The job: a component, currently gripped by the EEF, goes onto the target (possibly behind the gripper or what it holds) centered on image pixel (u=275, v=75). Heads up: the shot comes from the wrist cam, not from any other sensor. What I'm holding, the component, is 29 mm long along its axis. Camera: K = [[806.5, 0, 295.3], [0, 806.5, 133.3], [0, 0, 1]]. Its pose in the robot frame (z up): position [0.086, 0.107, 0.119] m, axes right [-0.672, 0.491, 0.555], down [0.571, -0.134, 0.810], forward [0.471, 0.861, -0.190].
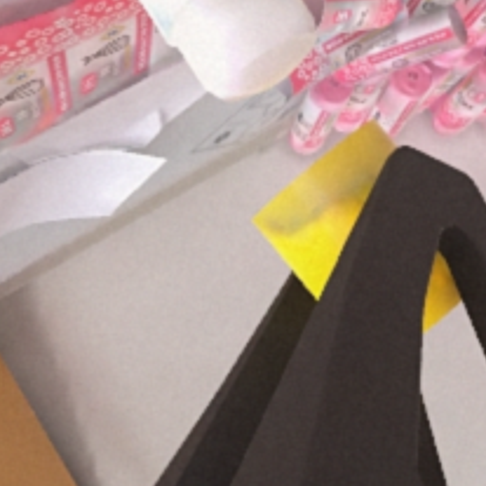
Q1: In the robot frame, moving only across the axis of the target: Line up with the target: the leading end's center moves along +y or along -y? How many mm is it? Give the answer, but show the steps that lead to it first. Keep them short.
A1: Move right ≈ 3.6 mm, along [-0.88, 0.47, 0.00]
Move farther from the camera ≈ -5.6 mm, along [0.47, 0.88, 0.00]
y: 3.6 × 0.47 + -5.6 × 0.88 = -3.2 mm
Answer: -y, 3.2 mm
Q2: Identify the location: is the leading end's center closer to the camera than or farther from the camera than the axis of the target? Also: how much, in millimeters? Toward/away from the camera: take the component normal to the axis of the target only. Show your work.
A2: Leading end at x=313, y=169, target at x=275, y=75
Gap along the axis ≈ 15.1 mm
Pushed straight on, it lands at x=262, y=95
Its miss has a component of 8.8 px farther from the camera
Scale that way ≈ 1.58 px/mm
Offset = 8.8 / 1.58 = 5.6 mm
Answer: Farther, 5.6 mm
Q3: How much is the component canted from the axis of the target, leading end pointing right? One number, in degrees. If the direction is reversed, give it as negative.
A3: -5
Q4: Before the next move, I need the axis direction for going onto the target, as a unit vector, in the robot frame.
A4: [0.00, 0.00, -1.00]
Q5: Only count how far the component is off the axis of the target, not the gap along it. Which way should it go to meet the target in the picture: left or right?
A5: Right
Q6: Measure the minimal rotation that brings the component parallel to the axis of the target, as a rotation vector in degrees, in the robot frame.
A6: [7, 2, 0]
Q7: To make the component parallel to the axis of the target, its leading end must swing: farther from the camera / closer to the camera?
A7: Farther
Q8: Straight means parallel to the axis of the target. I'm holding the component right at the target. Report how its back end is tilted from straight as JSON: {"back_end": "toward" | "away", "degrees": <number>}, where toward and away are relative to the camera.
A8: {"back_end": "away", "degrees": 6}
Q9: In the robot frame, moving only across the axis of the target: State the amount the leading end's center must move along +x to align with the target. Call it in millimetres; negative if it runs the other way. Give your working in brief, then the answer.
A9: Move right ≈ 3.6 mm, along [-0.88, 0.47, 0.00]
Move farther from the camera ≈ -5.6 mm, along [0.47, 0.88, 0.00]
x: 3.6 × -0.88 + -5.6 × 0.47 = -5.8 mm
Answer: -5.8
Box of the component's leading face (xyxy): [252, 118, 373, 220]
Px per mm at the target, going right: 6.3
